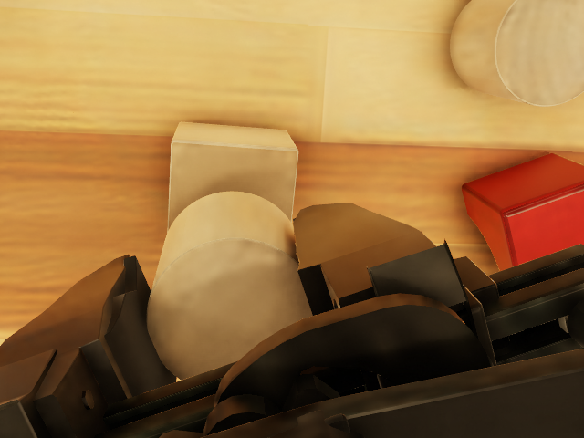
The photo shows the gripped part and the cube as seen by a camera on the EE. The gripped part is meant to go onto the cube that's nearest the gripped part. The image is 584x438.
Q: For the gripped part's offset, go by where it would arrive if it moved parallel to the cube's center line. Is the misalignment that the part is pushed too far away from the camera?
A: Yes

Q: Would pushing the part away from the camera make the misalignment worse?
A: Yes
